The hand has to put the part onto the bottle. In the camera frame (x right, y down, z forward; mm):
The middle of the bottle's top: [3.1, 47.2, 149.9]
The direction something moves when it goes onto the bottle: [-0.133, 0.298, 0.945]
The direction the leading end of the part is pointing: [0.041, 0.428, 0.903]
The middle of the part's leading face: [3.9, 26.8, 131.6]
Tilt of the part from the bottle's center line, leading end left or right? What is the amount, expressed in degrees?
10 deg right
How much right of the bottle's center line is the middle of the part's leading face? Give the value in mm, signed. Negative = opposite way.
-2.4
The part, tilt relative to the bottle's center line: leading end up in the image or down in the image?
down
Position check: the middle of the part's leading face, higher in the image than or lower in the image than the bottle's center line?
higher
